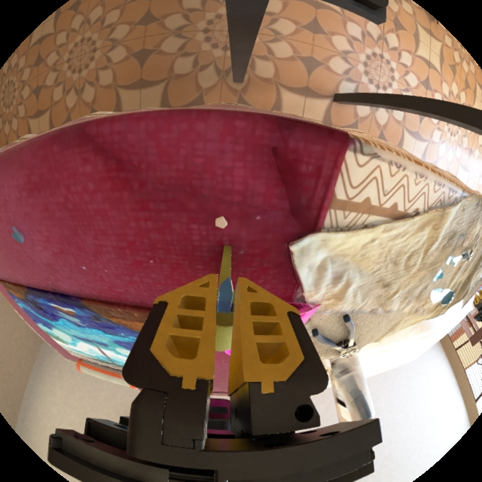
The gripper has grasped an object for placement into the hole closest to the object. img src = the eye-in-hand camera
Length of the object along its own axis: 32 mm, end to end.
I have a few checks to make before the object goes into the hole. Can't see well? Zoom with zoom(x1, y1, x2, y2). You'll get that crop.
zoom(170, 270, 270, 370)
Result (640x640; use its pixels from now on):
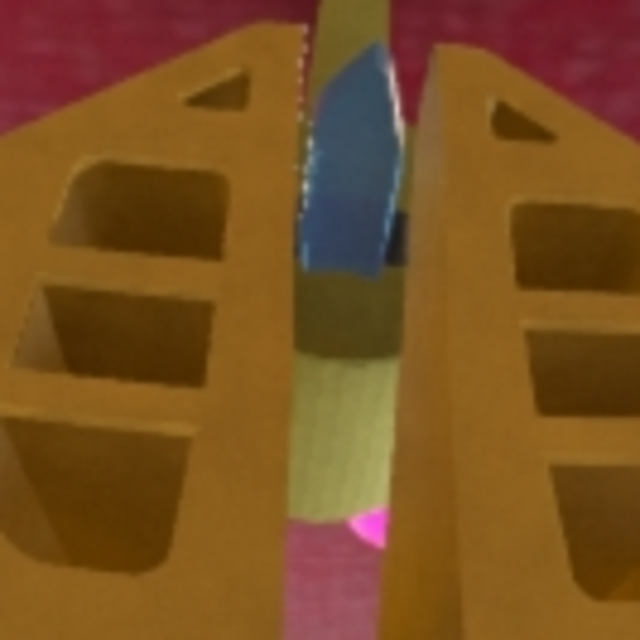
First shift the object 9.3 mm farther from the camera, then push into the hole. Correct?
Yes. It's already straight, so go ahead.
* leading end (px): (341, 263)
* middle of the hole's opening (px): (344, 226)
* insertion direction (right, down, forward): [-0.15, 0.80, 0.59]
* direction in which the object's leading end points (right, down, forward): [-0.13, 0.78, 0.61]
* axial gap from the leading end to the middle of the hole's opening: 6.7 mm
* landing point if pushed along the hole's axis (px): (335, 298)
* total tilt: 2°
